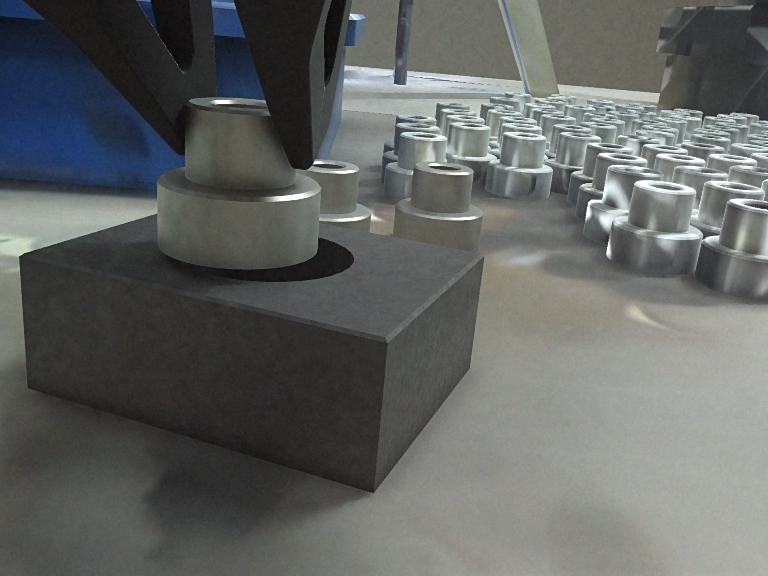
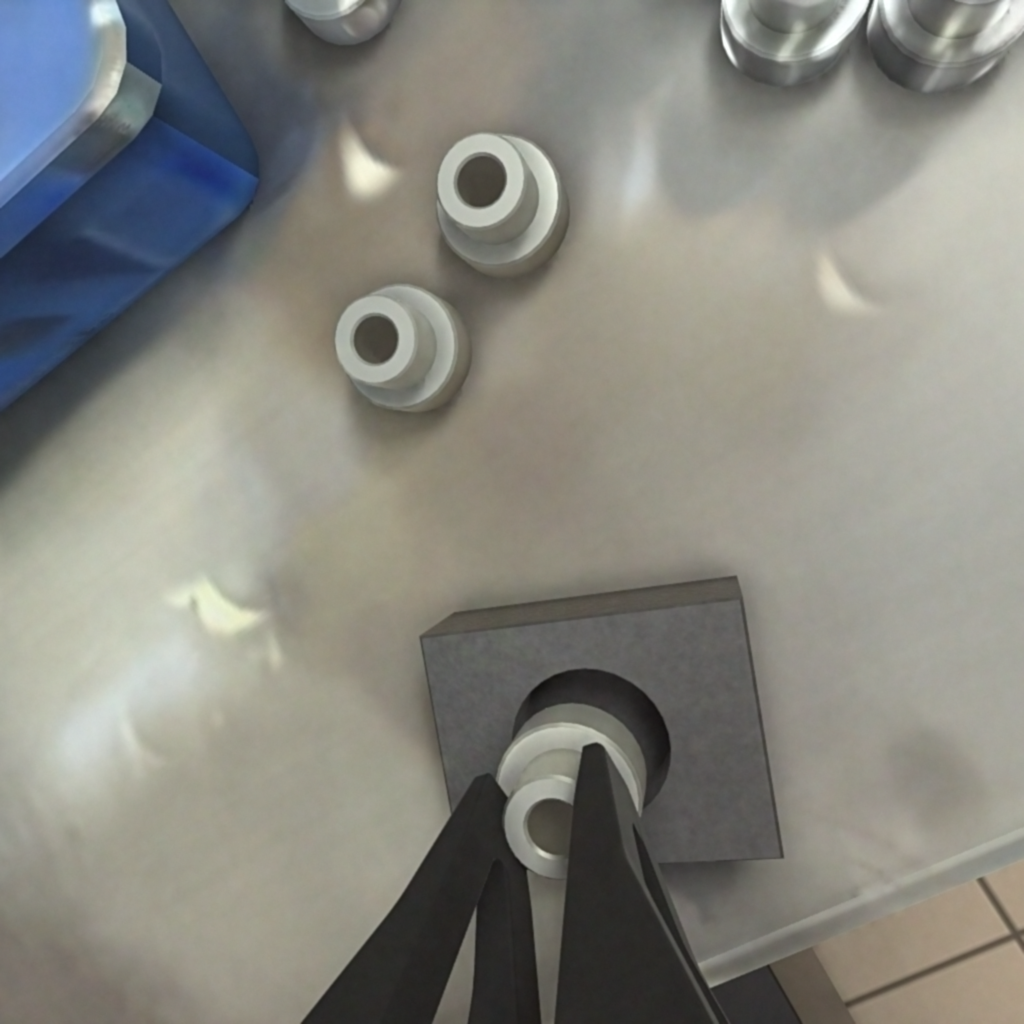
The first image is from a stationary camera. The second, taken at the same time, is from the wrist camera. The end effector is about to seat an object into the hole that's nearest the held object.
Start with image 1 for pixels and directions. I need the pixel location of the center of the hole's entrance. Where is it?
[265, 253]
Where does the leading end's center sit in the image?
[239, 245]
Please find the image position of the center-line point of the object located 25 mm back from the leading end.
[242, 109]
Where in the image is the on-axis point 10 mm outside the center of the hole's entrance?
[267, 202]
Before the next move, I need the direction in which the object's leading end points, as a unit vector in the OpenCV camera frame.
[-0.08, 0.94, 0.32]
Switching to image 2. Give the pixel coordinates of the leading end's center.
[576, 771]
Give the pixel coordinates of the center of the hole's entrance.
[589, 746]
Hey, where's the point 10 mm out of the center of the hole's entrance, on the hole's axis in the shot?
[582, 765]
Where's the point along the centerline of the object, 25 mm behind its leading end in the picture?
[555, 826]
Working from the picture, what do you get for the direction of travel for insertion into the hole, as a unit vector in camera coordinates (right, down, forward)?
[0.23, -0.08, 0.97]
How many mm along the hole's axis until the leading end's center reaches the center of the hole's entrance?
2.0 mm
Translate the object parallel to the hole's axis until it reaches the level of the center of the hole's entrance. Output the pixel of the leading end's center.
[577, 767]
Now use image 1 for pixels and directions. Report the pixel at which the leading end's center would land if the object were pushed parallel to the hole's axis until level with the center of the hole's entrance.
[238, 255]
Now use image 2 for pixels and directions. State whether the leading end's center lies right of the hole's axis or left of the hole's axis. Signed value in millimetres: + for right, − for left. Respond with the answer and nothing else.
-0.8
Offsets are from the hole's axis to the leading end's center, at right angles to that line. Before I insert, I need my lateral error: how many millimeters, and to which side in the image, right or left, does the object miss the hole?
0.8 mm, left
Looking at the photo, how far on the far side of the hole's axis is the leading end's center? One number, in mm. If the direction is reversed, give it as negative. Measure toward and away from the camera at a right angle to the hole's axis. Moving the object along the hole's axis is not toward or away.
+5.3
